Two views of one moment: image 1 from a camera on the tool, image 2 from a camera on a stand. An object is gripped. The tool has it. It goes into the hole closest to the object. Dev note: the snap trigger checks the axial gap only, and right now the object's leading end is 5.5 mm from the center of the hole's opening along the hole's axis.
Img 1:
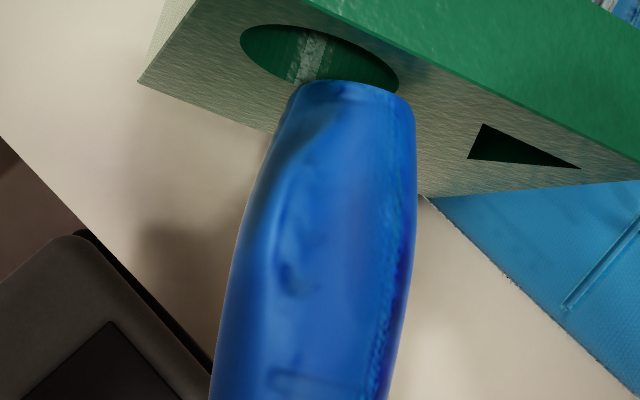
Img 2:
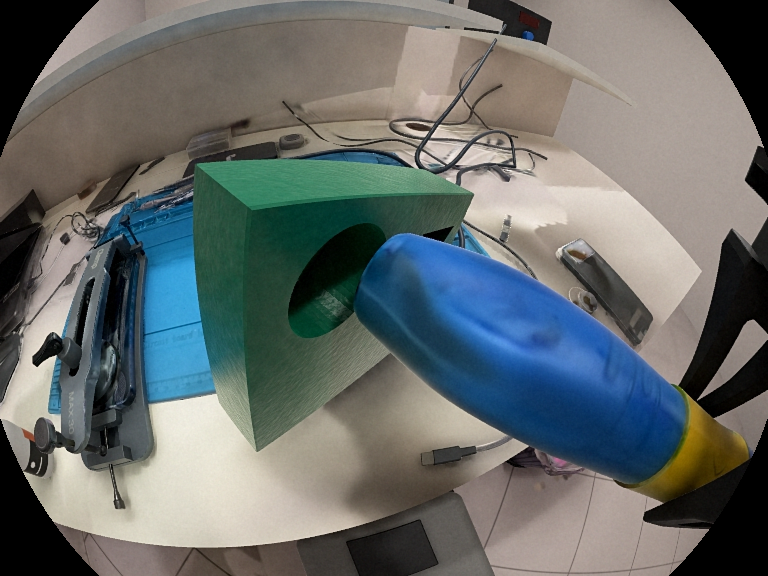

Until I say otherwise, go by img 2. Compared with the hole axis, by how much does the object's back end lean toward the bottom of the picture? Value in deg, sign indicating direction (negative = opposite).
-4

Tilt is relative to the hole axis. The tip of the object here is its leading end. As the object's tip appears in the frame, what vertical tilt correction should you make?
Tip tilted up

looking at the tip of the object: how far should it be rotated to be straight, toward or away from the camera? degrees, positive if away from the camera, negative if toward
+3°

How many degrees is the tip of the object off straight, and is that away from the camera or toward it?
3°, toward the camera

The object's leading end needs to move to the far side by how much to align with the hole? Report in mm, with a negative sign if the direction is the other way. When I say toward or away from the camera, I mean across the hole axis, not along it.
-5.2

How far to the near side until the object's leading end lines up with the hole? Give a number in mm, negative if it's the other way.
5.2

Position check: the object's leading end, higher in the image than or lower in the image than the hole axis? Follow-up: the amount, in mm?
9.0 mm higher
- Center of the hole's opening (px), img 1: (318, 65)
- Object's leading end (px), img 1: (354, 98)
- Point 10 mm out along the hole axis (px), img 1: (307, 103)
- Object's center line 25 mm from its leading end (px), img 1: (335, 199)
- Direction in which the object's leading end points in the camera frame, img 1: [0.19, -0.97, 0.17]
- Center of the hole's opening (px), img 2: (342, 284)
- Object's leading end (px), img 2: (380, 274)
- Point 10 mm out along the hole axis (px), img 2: (367, 303)
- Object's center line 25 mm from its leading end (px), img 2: (452, 316)
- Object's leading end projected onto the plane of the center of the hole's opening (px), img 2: (366, 265)
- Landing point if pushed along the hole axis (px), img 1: (360, 77)
